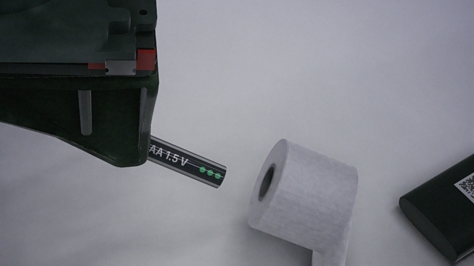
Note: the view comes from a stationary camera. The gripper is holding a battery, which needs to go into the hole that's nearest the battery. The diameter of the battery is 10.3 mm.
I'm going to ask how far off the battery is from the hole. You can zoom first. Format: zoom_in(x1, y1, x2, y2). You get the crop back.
zoom_in(130, 76, 320, 266)
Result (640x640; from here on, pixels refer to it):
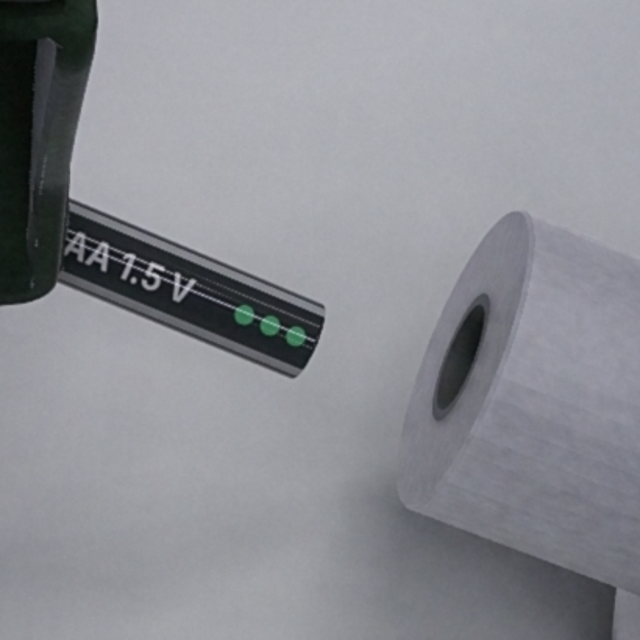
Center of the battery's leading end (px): (311, 343)
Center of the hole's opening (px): (460, 356)
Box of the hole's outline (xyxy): [437, 304, 484, 409]
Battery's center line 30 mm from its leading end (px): (91, 251)
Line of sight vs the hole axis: 76 deg
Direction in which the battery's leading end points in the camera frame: [0.90, 0.39, 0.22]
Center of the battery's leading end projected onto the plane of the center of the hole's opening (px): (442, 393)
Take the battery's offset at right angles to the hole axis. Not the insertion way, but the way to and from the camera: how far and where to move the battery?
2.3 mm closer to the camera
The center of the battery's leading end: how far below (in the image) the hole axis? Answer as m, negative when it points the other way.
0.0052
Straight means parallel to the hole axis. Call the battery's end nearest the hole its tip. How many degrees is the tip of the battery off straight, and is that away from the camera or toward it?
3°, away from the camera
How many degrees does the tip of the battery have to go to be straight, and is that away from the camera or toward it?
3°, toward the camera
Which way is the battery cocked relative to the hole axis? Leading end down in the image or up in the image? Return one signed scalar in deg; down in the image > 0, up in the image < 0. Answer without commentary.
1
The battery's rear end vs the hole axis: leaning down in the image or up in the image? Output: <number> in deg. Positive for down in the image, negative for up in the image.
-1
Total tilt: 3 deg
